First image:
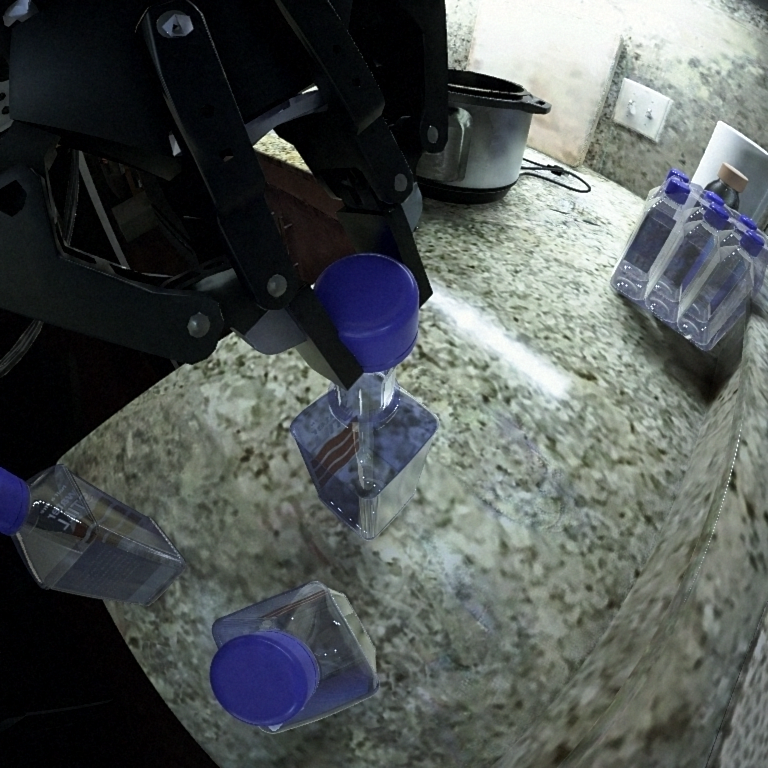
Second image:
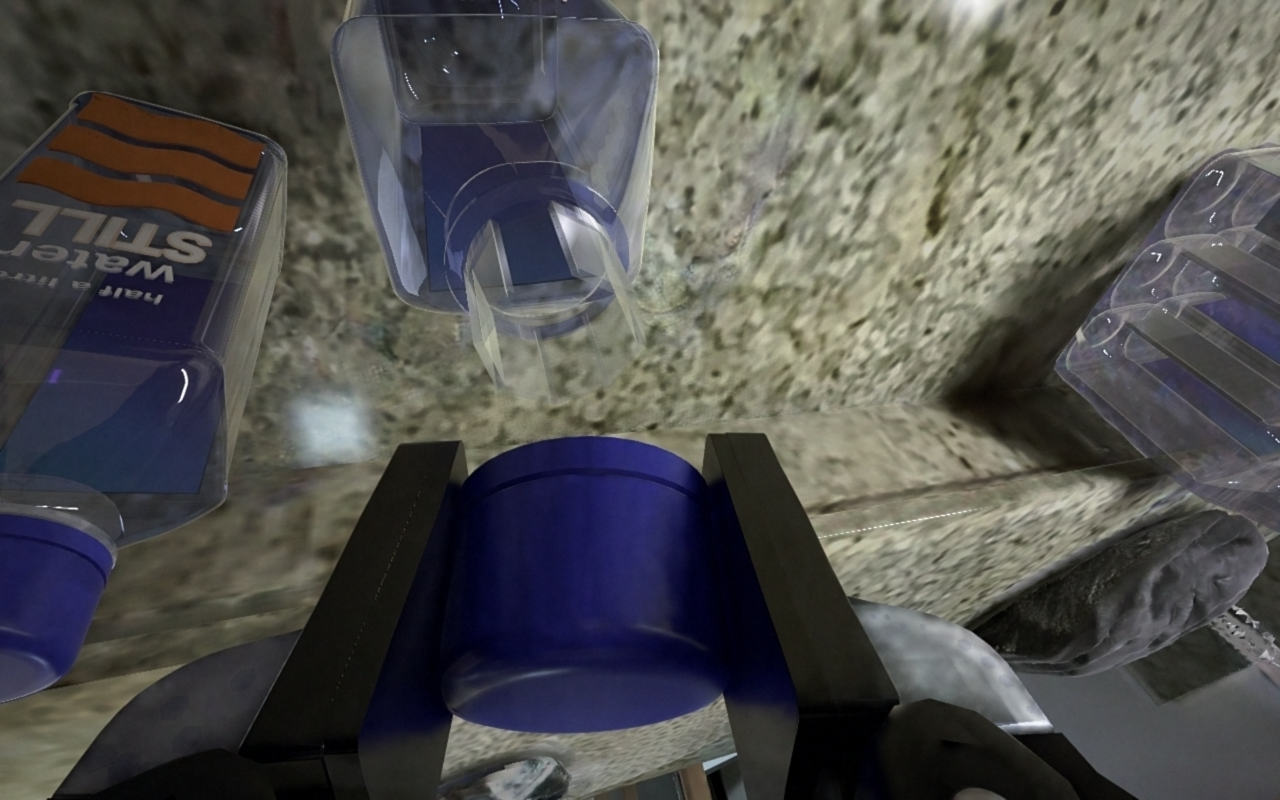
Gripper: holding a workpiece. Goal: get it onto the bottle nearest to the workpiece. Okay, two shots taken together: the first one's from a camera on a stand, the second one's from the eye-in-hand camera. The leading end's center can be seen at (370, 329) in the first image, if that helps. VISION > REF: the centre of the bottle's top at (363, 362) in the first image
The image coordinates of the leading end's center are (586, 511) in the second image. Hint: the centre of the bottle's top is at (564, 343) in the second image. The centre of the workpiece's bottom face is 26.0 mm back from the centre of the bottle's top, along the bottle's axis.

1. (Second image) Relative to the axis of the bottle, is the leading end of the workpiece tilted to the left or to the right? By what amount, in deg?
Right, 13 degrees
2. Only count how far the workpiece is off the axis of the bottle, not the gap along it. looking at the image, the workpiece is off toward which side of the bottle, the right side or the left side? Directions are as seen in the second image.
the left side
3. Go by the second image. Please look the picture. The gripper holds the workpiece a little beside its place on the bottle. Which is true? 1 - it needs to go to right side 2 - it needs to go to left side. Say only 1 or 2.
1
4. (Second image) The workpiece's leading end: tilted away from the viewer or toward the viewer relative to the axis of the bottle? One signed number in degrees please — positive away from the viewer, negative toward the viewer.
-2
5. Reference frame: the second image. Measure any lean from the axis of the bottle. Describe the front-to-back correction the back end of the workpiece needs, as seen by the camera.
Leaning toward the camera
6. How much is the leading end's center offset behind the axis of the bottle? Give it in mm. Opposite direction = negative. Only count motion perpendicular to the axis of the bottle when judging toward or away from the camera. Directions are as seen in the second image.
5
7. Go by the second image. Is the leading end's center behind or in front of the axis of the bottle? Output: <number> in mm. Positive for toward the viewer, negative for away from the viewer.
-5
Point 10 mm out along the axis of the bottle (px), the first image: (363, 346)
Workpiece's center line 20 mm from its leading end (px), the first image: (364, 293)
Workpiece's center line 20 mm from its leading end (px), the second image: (587, 680)
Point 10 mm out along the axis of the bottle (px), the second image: (578, 389)
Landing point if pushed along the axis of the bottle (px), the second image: (550, 373)
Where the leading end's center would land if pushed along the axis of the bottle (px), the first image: (370, 374)
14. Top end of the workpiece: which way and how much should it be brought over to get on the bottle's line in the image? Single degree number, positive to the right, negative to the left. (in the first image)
6°
